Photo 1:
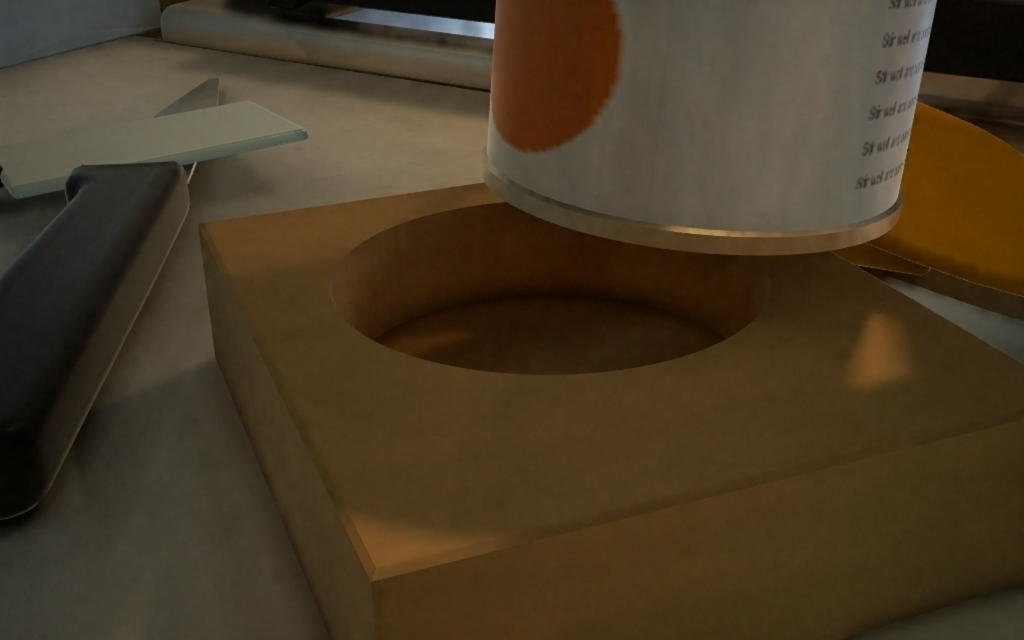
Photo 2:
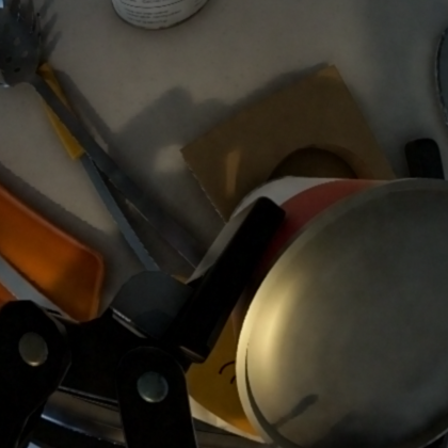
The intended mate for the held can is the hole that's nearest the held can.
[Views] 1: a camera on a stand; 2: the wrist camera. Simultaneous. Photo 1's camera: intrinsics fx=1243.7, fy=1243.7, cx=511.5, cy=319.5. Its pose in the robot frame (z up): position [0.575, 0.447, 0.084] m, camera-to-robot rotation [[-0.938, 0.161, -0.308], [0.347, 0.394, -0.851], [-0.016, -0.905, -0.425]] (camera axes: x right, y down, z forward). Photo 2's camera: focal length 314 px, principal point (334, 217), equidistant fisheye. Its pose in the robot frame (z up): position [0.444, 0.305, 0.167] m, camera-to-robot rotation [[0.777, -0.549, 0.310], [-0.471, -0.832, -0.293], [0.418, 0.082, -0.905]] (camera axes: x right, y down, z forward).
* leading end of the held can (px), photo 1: (687, 182)
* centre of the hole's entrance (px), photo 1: (548, 273)
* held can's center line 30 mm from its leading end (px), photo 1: (708, 16)
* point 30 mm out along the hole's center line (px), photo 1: (548, 108)
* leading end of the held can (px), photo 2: (295, 247)
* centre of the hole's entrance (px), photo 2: (325, 208)
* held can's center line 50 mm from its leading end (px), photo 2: (325, 274)
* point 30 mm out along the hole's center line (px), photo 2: (349, 211)
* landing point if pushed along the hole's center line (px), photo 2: (289, 243)
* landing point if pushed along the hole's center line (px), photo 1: (684, 240)

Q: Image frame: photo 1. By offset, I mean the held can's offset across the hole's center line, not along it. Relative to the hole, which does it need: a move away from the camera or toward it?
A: toward

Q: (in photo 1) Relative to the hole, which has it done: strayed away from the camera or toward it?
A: away

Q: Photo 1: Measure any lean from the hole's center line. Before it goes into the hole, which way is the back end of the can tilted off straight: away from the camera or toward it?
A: The back end is tilted 2° away from the camera.

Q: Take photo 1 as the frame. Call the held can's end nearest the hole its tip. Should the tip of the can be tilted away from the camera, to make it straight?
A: Yes
